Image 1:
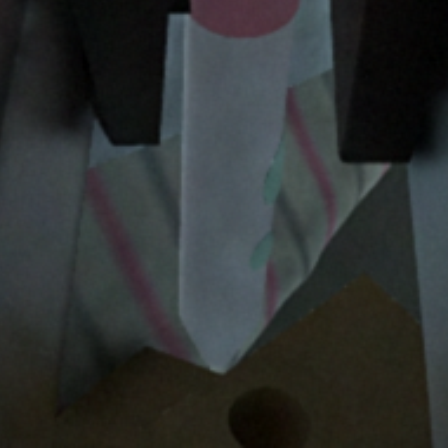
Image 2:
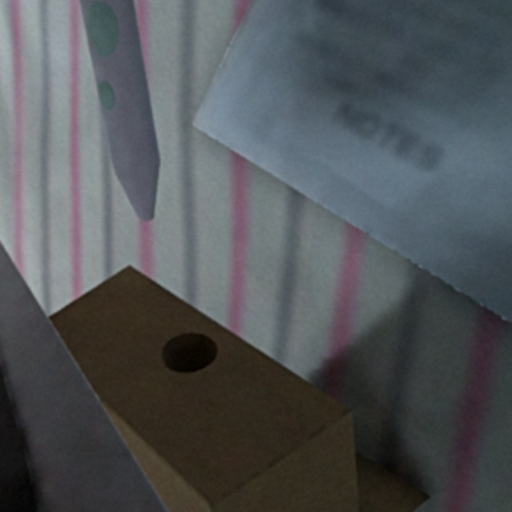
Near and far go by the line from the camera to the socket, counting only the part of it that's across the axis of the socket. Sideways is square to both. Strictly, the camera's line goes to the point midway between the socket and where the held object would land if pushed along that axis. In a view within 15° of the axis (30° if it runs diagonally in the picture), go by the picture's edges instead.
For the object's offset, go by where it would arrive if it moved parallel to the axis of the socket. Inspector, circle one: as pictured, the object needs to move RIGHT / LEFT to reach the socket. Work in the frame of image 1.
Right
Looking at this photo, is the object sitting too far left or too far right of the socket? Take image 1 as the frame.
It's sitting too far left.
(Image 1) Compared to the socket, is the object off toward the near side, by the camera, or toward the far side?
Toward the near side, 8.6 mm.
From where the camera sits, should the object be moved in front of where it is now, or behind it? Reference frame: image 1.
behind
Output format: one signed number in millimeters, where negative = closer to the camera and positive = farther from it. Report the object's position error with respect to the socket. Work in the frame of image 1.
-8.6
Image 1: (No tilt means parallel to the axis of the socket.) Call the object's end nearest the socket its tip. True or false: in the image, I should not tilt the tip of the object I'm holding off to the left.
False
